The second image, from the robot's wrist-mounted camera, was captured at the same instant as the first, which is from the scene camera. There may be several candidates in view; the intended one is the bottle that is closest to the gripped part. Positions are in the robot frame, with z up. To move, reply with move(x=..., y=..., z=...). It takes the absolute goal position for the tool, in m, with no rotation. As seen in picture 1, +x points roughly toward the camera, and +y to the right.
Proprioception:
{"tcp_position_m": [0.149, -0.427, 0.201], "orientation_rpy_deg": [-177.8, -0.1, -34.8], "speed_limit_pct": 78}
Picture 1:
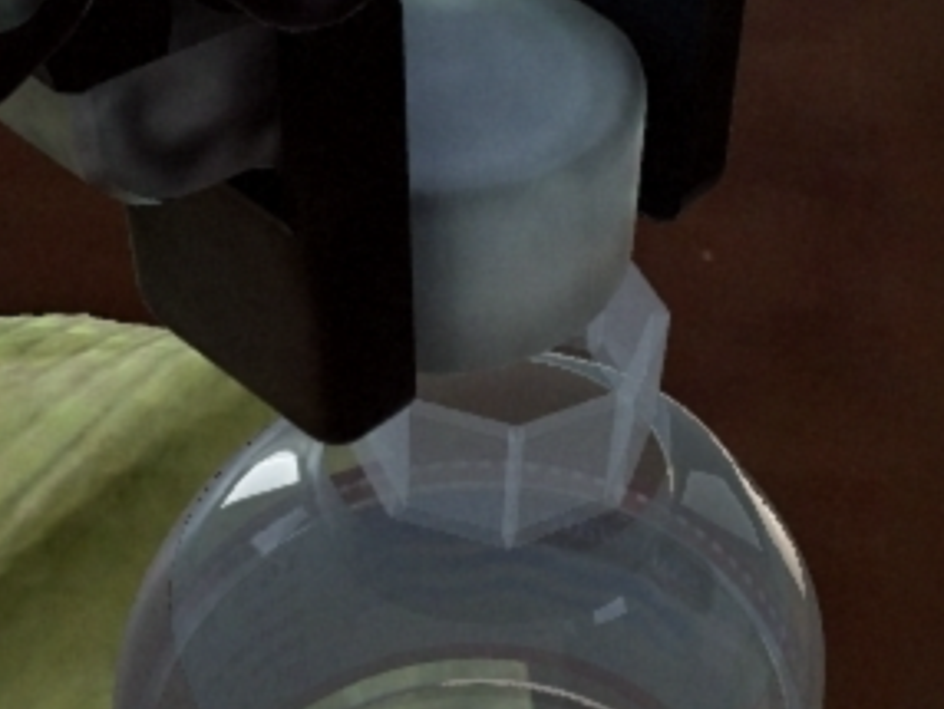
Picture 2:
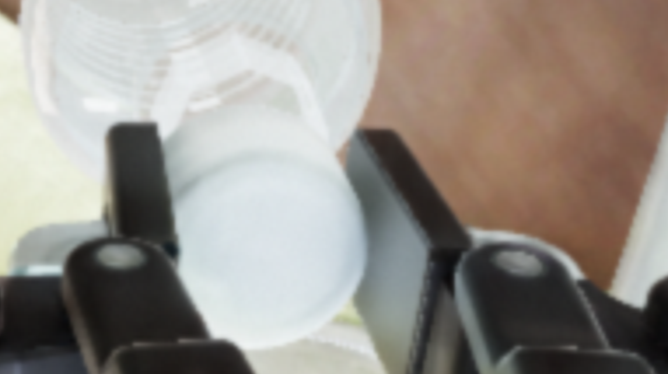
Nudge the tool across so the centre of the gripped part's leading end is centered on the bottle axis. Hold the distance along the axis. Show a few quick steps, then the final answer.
Now at [0.149, -0.427, 0.201]
Move by [0.005, 0.006, 0.000]
x: 0.149 + 0.005 = 0.154
y: -0.427 + 0.006 = -0.421
z: 0.201 + 0.000 = 0.201
So: move(x=0.154, y=-0.421, z=0.201)
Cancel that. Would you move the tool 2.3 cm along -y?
move(x=0.149, y=-0.450, z=0.201)
